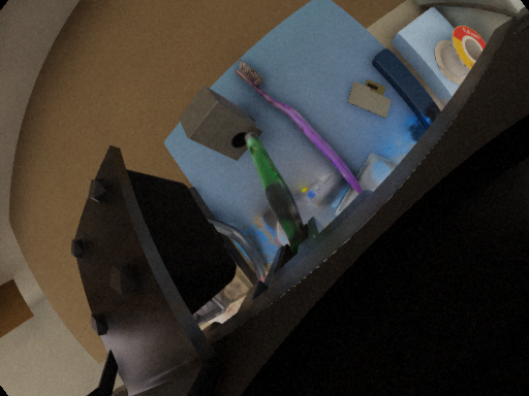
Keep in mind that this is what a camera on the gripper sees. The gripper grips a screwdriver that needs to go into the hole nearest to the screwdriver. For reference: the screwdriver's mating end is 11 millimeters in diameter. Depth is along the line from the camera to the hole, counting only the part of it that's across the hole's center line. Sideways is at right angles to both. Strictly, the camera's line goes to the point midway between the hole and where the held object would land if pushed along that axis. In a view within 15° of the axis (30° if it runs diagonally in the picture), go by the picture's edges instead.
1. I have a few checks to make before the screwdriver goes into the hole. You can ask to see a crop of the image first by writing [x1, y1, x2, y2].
[200, 80, 310, 190]
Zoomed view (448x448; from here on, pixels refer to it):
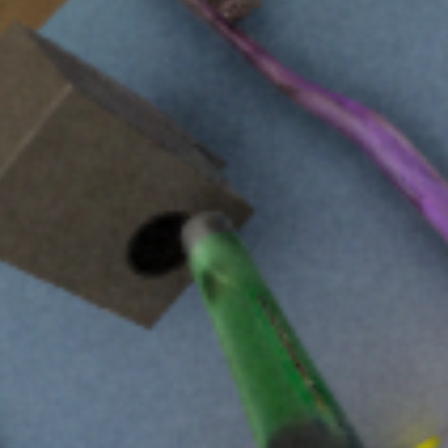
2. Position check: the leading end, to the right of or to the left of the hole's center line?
right
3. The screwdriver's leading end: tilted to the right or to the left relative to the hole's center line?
right
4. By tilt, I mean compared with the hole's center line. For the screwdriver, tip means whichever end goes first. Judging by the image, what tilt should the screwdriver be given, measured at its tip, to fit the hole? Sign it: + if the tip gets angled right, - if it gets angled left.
-9°
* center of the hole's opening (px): (163, 245)
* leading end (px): (203, 227)
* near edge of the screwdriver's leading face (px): (191, 211)
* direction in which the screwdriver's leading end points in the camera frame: [-0.34, -0.78, 0.52]
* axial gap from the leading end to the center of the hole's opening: 3 mm
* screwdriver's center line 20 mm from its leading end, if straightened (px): (257, 292)
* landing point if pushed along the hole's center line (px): (197, 220)
